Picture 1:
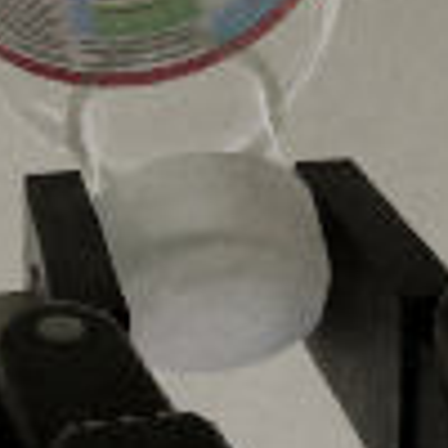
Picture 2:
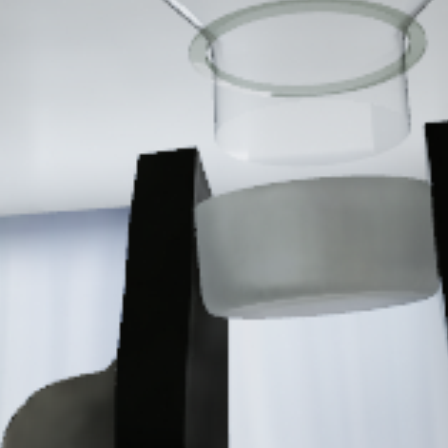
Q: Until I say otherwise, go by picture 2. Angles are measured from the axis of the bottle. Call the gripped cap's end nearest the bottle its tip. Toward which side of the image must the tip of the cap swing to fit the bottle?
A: Right

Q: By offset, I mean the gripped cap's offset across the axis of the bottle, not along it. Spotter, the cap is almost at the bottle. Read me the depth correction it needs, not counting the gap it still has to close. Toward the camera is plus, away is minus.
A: +2.2 mm

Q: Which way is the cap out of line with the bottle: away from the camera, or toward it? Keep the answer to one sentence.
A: It is out of line away from the camera.

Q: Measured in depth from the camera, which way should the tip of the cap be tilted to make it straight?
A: Away from the camera

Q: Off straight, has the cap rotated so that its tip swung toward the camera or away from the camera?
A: Toward the camera

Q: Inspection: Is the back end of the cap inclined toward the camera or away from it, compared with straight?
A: The back end is inclined 6° away from the camera.
